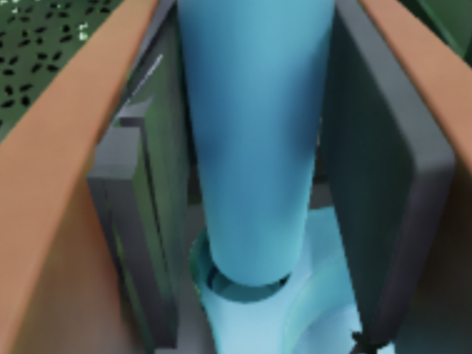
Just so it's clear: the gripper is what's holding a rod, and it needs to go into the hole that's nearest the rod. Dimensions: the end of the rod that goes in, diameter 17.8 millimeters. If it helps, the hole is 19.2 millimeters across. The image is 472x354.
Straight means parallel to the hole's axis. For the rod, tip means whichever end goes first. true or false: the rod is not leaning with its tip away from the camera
true

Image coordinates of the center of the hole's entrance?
(245, 259)

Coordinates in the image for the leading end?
(255, 251)

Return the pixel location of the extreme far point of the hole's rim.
(245, 219)

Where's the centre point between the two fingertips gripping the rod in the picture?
(257, 77)

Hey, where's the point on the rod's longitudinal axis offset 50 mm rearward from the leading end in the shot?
(255, 41)

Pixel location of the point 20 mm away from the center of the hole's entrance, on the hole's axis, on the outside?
(243, 215)

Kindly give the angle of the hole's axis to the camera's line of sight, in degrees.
23°

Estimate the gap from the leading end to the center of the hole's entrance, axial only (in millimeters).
3.7 mm

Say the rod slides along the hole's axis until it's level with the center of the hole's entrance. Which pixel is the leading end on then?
(255, 258)

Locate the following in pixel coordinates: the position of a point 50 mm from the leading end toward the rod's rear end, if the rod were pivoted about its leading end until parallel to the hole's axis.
(257, 76)
